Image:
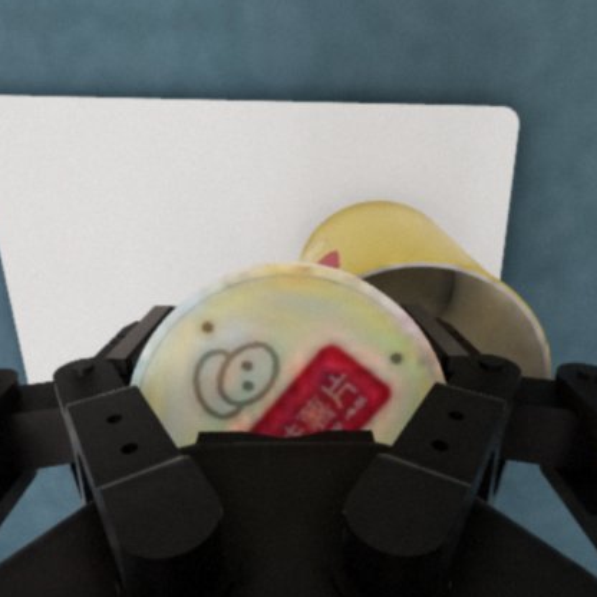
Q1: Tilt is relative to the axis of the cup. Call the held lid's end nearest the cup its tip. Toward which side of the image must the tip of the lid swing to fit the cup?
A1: Right

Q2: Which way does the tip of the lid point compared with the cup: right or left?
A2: Left

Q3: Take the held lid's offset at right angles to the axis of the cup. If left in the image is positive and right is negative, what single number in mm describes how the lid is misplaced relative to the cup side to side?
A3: +30.7 mm

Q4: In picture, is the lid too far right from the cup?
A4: No

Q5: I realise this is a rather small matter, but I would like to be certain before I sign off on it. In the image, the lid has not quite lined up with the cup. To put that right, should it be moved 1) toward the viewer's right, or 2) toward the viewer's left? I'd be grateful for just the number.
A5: 1

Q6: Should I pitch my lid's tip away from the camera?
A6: No.

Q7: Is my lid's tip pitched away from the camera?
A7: Yes.

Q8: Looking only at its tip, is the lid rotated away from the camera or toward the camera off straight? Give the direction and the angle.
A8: Away from the camera, 11°
